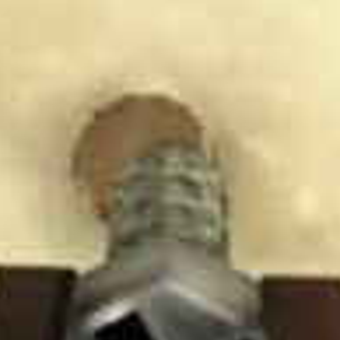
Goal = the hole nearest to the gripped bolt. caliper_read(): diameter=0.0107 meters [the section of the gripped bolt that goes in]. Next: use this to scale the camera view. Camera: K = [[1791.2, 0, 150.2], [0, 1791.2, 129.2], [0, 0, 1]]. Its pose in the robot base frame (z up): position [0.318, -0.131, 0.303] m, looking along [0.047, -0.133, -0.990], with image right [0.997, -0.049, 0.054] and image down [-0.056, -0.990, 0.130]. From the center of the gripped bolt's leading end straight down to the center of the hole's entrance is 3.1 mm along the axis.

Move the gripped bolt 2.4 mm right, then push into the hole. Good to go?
Not yet. That move goes the wrong way. Tilt the gripped bolt's rear end 4° right and 11° up in the image, pivoting on its leading end. Shift the gripped bolt 2.4 mm left. Then slide it straight in.
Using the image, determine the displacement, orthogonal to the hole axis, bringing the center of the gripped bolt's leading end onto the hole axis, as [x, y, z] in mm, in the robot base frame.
[-2.4, 0.2, 0.0]
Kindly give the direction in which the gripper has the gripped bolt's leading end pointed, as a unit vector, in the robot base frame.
[0.08, 0.19, -0.98]
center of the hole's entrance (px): (144, 163)
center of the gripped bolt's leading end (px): (170, 169)
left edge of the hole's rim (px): (75, 164)
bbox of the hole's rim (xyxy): [76, 96, 212, 230]
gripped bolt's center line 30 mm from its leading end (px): (167, 289)
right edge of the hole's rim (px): (213, 163)
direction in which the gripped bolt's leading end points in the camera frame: [0.02, -0.32, 0.95]
